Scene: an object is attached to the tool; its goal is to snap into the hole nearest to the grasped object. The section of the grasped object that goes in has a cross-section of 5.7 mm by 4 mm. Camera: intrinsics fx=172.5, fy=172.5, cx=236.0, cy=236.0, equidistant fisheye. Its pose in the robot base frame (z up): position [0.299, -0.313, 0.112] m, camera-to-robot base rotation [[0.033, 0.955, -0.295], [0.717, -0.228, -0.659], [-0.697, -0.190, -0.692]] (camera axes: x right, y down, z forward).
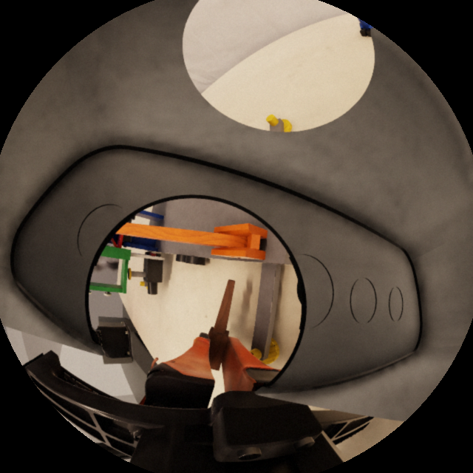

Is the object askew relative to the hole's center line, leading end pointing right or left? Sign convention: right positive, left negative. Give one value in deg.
8
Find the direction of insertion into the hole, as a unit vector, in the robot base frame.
[-0.98, 0.19, 0.02]
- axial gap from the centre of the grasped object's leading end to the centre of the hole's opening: 16.3 mm
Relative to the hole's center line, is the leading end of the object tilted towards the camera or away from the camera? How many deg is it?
Unclear from this view: somewhere between 9° towards and 19° away. I'd look again from closer, or from another side.
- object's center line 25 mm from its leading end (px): (223, 313)
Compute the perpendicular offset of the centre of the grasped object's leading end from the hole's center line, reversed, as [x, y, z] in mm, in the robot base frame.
[0.3, 1.5, 1.6]
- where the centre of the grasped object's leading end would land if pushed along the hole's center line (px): (234, 256)
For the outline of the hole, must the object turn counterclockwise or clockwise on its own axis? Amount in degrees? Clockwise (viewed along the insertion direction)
Unclear from this view: probably between 32° clockwise and 25° counterclockwise. A closer look or another angle would help.
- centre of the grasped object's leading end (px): (231, 280)
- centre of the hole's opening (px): (234, 256)
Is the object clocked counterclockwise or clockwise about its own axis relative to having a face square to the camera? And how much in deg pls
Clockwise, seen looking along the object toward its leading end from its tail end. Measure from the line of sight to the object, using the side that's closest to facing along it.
Can't tell exactly from this view: somewhere between 14° clockwise and 43° counterclockwise. A closer look or another angle would help.
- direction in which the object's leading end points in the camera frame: [0.23, -0.96, 0.13]
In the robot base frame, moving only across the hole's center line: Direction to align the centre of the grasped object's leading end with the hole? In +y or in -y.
+y
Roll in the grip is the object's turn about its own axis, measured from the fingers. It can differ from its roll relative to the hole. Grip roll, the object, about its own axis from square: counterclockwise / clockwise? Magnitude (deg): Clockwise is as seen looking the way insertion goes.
Hard to tell from this view: somewhere between 10° clockwise and 46° counterclockwise. A closer look or another angle would help.
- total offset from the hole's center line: 2.2 mm
